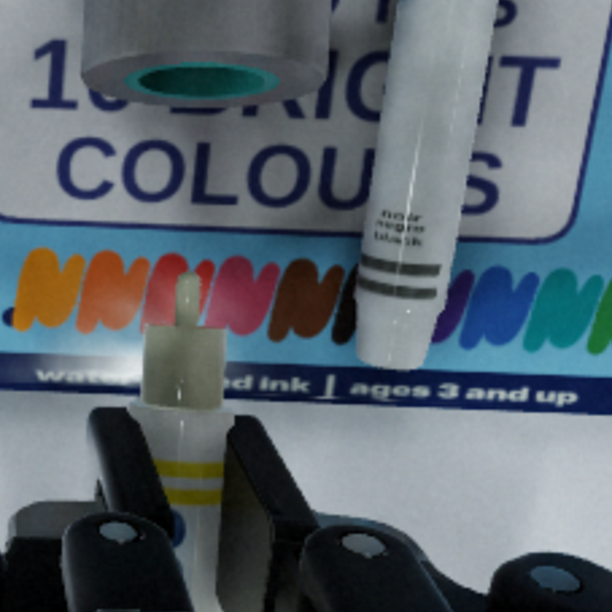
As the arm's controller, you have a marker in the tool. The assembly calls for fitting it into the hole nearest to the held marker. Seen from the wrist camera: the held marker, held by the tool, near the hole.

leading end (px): (189, 271)
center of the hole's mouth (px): (200, 82)
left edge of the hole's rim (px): (138, 81)
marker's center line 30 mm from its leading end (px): (175, 480)
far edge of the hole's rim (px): (200, 96)
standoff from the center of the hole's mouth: 27.6 mm
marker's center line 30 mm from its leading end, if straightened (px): (177, 483)
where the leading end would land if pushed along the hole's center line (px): (199, 76)
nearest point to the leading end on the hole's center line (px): (190, 272)
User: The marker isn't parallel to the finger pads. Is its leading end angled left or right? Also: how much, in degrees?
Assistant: right, 0.1 degrees
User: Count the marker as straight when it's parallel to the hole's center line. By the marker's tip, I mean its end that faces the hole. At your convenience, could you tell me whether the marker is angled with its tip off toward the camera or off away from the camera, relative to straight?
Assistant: Toward
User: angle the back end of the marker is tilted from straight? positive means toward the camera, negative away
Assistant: -4.1°
